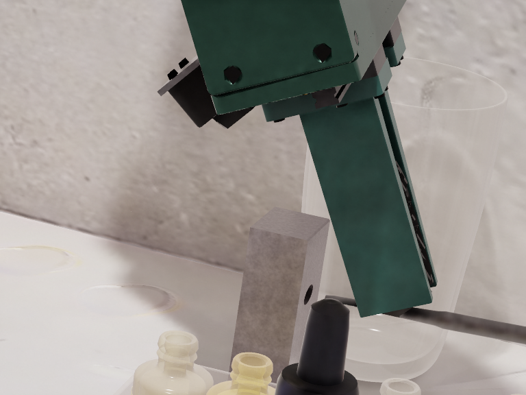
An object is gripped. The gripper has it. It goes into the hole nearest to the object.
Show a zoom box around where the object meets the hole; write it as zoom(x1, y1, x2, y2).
zoom(280, 230, 380, 330)
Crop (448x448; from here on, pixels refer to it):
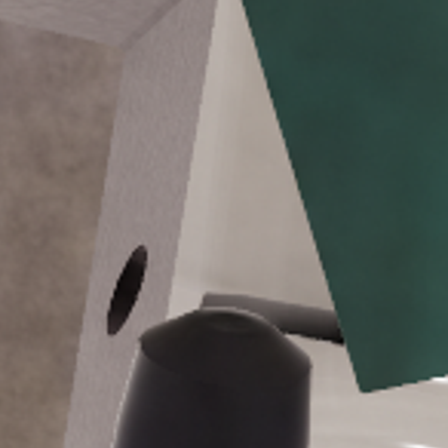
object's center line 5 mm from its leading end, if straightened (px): (266, 317)
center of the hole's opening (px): (126, 290)
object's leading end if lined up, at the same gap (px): (212, 310)

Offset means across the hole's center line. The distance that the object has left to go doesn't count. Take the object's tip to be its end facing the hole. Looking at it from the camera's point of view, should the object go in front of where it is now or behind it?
behind

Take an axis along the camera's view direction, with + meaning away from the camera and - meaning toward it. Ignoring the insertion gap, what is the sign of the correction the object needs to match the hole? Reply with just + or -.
+
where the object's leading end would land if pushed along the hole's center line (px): (115, 282)
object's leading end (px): (202, 302)

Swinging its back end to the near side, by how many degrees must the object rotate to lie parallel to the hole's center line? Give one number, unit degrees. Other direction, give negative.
6

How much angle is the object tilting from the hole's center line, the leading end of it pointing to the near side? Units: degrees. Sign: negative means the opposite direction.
6
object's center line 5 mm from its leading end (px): (267, 315)
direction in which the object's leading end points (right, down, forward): [-0.97, -0.18, 0.13]
